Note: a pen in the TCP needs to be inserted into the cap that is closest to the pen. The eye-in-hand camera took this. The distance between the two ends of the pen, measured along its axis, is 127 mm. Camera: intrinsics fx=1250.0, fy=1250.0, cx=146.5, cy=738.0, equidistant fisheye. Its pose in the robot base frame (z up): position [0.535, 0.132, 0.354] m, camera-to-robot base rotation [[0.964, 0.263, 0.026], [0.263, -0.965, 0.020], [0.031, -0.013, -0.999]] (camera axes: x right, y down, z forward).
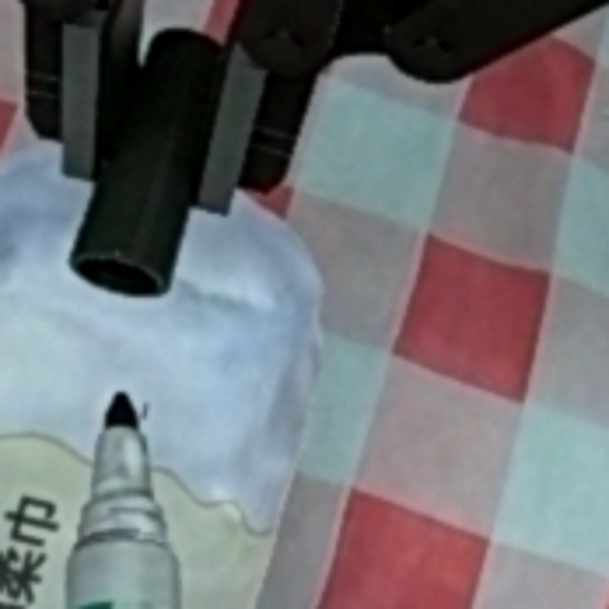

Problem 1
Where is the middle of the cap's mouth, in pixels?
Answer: [118, 276]

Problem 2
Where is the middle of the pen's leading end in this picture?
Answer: [121, 393]

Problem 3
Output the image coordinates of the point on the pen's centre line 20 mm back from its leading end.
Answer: [122, 516]

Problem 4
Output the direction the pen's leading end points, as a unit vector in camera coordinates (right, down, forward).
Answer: [-0.02, -0.97, 0.25]

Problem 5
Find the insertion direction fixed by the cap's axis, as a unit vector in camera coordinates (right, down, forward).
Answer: [0.26, -0.96, 0.02]

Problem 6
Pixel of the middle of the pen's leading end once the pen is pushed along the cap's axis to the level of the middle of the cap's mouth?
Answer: [156, 274]

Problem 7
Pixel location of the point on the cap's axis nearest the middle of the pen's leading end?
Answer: [83, 392]

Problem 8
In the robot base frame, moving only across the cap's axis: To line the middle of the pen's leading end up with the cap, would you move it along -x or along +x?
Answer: -x

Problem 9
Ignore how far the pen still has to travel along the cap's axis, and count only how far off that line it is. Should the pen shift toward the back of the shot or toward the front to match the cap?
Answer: Toward the back

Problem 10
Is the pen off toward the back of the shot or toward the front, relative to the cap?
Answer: Toward the front

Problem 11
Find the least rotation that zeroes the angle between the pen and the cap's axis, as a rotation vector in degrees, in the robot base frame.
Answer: [14, 0, -15]

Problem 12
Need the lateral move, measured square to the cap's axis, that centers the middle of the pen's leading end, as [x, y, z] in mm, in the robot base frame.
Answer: [-5.8, 0.0, -4.8]

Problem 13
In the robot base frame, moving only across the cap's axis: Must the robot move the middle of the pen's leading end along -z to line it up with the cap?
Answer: yes

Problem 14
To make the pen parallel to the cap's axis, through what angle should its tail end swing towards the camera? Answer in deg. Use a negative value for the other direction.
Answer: -15.7

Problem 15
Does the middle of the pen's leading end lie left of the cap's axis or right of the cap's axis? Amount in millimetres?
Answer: 5.4 mm right

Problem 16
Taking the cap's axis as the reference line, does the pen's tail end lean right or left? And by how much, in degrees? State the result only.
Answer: 14.0° right

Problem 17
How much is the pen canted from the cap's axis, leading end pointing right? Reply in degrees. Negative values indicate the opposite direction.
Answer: -14.0
